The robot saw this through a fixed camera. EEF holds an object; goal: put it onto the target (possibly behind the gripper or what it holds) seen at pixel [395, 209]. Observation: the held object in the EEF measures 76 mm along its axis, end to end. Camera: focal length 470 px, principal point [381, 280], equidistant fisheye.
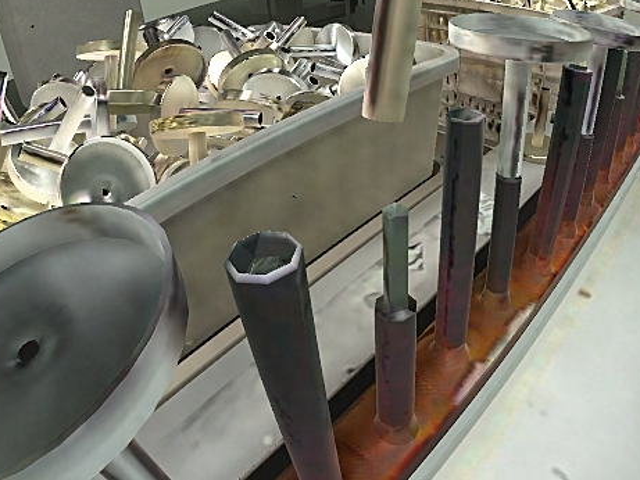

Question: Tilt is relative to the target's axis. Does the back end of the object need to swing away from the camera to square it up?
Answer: No

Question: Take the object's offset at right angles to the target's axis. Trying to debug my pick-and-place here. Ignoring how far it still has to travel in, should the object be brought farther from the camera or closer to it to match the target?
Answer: Closer

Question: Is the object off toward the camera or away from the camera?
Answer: away from the camera

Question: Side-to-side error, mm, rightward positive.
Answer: -3.1 mm

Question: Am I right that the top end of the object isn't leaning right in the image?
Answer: No
